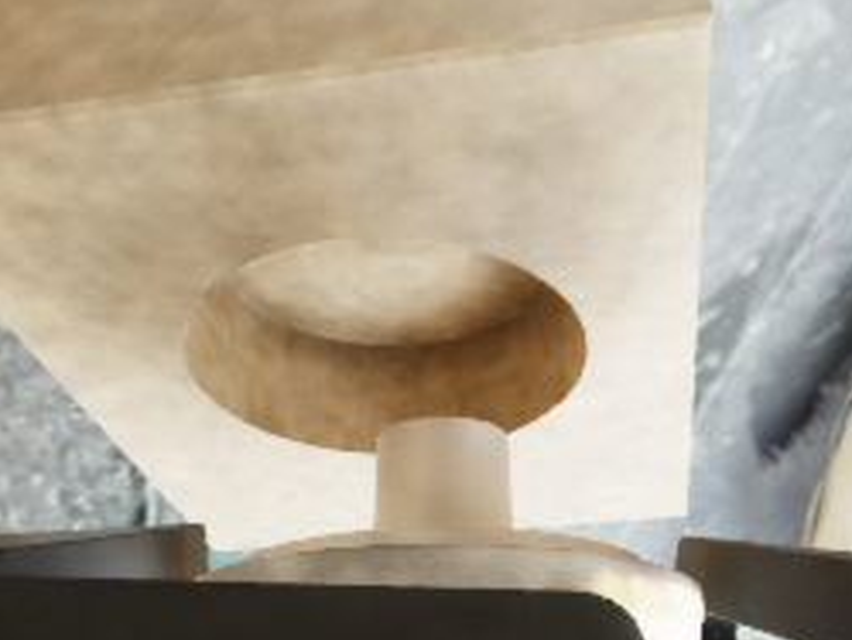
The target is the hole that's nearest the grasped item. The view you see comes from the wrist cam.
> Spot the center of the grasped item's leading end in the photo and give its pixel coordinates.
(443, 437)
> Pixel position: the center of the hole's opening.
(385, 362)
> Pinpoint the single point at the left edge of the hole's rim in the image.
(184, 362)
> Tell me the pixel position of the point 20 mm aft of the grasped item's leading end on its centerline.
(443, 573)
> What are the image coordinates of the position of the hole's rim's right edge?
(585, 363)
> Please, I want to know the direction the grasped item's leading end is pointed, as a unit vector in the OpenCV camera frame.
[0.00, -0.95, 0.31]
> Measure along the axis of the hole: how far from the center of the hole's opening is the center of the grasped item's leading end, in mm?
13.4 mm
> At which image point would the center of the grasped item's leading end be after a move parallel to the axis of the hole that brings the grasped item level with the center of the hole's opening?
(442, 359)
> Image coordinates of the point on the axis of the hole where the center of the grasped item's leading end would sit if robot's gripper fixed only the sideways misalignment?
(384, 441)
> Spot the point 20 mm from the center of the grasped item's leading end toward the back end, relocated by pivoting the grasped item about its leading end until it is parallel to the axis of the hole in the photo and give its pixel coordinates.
(444, 566)
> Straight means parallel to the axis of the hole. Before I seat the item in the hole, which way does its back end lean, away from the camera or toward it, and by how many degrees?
Away from the camera, by 9 degrees.
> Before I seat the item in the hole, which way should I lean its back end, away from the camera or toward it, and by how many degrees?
Toward the camera, by 9 degrees.
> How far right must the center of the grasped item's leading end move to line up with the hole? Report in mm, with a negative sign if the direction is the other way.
-8.5
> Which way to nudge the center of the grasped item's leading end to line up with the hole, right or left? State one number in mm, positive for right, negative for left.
-8.5
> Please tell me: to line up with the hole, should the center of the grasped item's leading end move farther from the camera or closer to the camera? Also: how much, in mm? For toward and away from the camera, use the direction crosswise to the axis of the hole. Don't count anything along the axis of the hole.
farther, 1.2 mm
